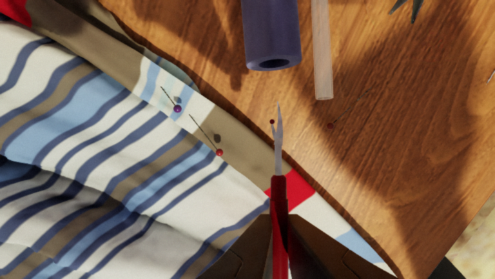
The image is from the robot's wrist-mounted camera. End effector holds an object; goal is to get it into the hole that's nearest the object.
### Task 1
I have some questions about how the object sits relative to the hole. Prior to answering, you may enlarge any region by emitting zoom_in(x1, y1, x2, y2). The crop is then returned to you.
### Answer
zoom_in(220, 30, 400, 210)
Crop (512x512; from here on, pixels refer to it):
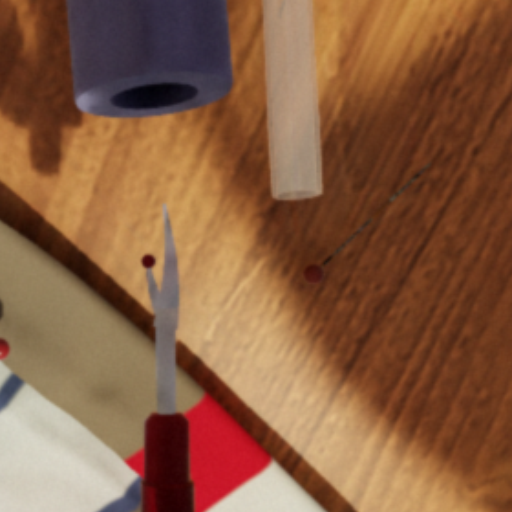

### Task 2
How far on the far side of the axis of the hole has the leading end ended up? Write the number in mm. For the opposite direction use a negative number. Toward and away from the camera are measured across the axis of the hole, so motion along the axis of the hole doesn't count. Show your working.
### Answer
Leading end at (165, 203), hole at (153, 97)
Gap along the axis ≈ 14.4 mm
Pushed straight in, it lands at (156, 94)
Its miss has a component of 1.9 px to the near side
Scale that way ≈ 2.07 px/mm
Offset = 1.9 / 2.07 = 0.9 mm
Answer: -0.9

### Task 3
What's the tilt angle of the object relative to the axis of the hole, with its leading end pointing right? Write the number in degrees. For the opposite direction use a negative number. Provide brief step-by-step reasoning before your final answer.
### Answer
Leading end at (165, 203)
30 mm back along its center line: (167, 430)
If it were straight, that would be at (184, 431)
The difference has a component of 16.1 px left
At about 7.6 px/mm, that's 16.1 / 7.6 = 2.1 mm
Its back end leans asin(2.1 / 30) = 4° that way, so its leading end points right
Answer: 4
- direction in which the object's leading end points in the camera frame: [-0.01, -1.00, -0.03]
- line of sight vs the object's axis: 84°
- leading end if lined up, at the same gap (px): (162, 205)
